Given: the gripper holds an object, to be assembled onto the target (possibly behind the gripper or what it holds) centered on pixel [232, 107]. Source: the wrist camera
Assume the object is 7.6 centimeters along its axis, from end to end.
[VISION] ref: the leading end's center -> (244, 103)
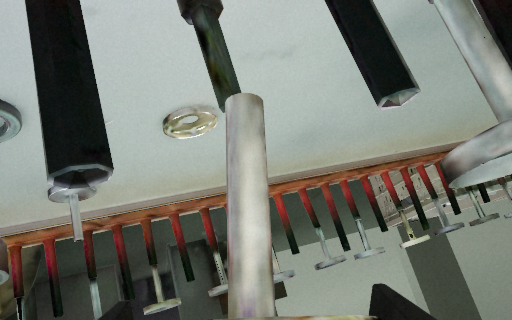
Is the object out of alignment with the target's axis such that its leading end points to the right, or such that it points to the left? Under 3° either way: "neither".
Right
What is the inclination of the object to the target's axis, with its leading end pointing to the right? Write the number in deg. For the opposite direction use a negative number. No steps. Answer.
12
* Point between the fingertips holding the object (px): (252, 310)
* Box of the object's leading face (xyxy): [225, 92, 263, 113]
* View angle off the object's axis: 58°
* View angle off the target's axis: 64°
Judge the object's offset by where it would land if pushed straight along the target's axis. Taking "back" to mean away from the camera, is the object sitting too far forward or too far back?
too far forward
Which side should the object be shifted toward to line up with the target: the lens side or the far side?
the far side
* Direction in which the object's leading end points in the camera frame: [-0.04, -0.91, 0.41]
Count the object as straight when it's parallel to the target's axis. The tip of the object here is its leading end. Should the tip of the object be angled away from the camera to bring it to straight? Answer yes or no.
no
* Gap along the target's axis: 2.4 mm
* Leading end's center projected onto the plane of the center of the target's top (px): (242, 97)
